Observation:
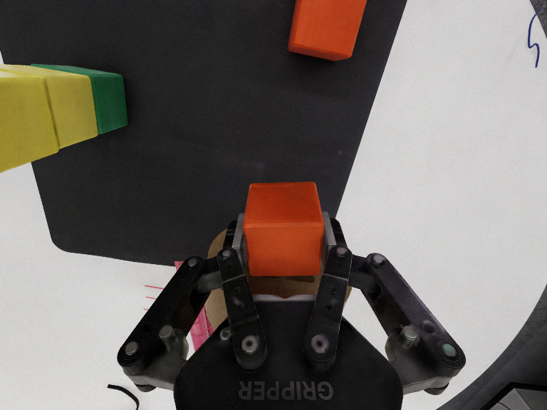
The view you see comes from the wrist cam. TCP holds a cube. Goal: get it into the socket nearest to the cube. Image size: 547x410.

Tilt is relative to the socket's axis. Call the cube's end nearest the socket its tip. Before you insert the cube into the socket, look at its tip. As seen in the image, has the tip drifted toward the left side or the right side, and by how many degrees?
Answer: The right side, 10 degrees
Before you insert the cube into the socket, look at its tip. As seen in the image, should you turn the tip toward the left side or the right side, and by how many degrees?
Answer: The left side, 10 degrees
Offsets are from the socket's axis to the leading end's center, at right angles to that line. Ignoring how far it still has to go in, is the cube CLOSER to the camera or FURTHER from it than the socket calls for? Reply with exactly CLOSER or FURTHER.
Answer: CLOSER
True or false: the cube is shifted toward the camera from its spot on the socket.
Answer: True
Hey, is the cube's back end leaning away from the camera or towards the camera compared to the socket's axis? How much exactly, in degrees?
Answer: 12° towards
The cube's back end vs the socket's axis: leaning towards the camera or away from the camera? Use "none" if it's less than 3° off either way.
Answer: Towards
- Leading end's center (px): (284, 251)
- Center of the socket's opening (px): (281, 257)
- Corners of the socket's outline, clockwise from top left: (253, 236), (306, 243), (315, 283), (249, 274)
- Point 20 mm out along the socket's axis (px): (286, 238)
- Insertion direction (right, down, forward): [-0.18, 0.88, 0.45]
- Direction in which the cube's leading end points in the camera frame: [0.04, 0.80, 0.60]
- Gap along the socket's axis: 12.2 mm
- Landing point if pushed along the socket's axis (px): (281, 263)
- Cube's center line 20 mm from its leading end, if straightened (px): (289, 230)
